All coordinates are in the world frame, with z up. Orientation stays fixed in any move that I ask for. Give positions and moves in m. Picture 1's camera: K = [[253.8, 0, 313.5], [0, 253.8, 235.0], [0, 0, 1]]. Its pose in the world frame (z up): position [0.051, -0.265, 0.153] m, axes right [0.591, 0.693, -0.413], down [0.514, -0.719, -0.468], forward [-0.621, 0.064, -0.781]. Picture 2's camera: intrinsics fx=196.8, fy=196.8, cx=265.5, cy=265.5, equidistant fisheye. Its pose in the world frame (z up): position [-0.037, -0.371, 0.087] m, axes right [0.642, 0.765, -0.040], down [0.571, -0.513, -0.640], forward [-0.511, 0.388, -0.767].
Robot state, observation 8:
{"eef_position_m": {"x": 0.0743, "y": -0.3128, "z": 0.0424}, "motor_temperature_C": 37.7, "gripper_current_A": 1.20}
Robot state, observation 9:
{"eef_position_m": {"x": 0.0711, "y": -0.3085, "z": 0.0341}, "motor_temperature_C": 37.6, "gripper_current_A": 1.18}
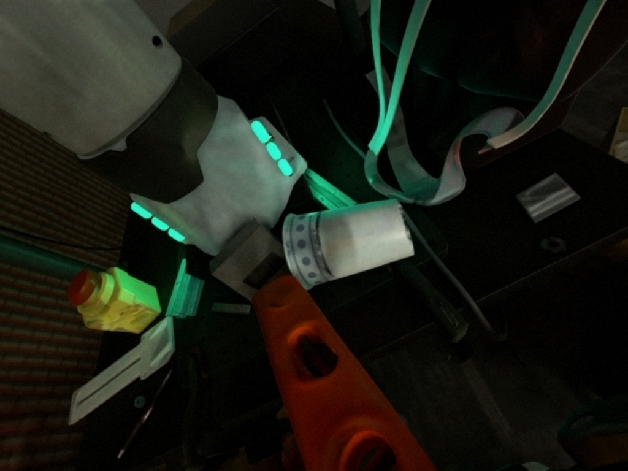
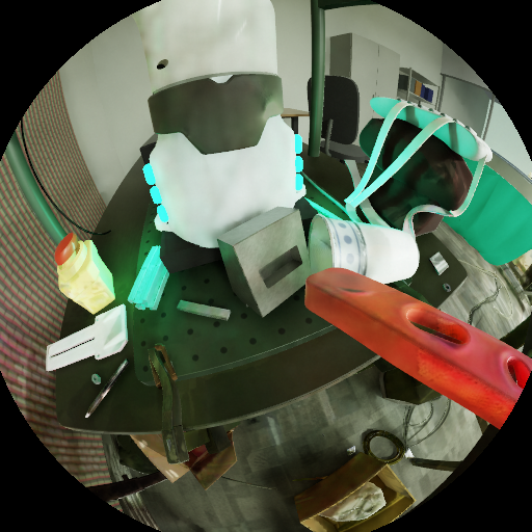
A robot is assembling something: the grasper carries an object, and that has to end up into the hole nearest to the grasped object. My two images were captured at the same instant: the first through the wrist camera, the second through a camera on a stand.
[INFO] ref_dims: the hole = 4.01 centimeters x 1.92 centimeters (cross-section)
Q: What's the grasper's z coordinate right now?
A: 0.0341 m

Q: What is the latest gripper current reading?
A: 1.18 A

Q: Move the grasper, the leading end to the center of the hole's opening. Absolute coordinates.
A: {"x": 0.0387, "y": -0.3090, "z": 0.0213}
